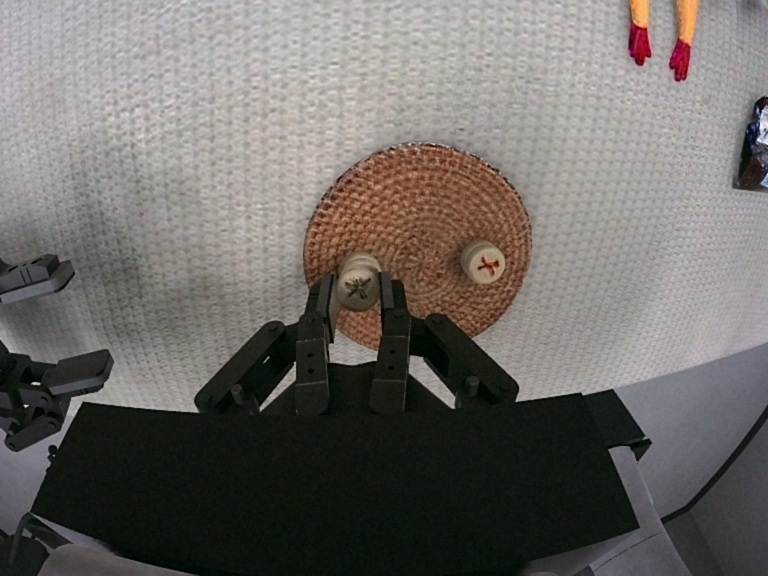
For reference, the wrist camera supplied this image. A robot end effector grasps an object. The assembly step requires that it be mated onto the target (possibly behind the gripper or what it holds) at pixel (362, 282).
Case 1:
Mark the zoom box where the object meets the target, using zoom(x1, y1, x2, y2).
zoom(320, 210, 420, 310)
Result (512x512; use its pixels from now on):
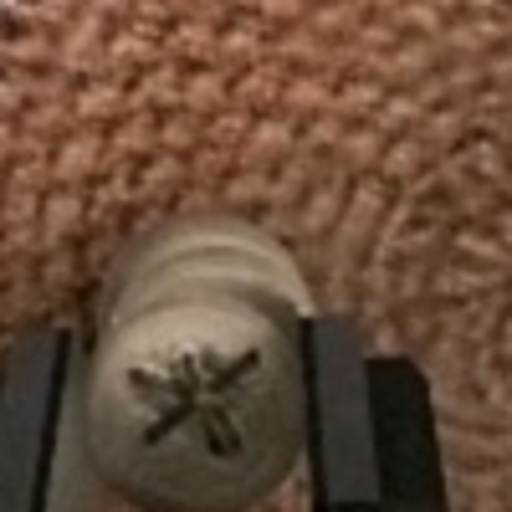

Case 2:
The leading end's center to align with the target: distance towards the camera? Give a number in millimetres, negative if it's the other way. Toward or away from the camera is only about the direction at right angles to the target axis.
-0.6

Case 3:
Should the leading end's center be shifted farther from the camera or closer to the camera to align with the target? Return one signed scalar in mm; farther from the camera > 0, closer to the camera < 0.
+0.6

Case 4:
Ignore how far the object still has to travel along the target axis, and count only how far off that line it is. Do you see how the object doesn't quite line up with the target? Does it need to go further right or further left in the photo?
It needs to go further right.

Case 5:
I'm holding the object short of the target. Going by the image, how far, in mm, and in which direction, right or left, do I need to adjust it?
3.0 mm, right

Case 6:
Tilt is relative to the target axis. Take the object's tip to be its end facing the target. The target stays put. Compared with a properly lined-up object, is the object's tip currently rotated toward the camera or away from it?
The tip is rotated 13.1° away from the camera.

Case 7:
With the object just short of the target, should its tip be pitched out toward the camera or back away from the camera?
Out toward the camera

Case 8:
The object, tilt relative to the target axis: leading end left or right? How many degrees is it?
right, 3.3 deg

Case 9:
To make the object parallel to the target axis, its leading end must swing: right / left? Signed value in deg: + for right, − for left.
-3.3

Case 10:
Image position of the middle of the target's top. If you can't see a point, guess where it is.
(217, 370)

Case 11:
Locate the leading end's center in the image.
(194, 397)

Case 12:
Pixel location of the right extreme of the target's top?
(324, 361)

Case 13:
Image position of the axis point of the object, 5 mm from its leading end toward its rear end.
(193, 410)

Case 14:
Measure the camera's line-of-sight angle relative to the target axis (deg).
29.1 deg

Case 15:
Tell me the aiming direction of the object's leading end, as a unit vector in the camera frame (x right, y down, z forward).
[-0.03, -0.29, 0.96]

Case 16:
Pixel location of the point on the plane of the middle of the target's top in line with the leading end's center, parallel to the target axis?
(192, 368)

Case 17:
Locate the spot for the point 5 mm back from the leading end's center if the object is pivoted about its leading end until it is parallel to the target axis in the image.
(196, 419)

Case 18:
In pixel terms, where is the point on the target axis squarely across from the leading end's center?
(220, 400)
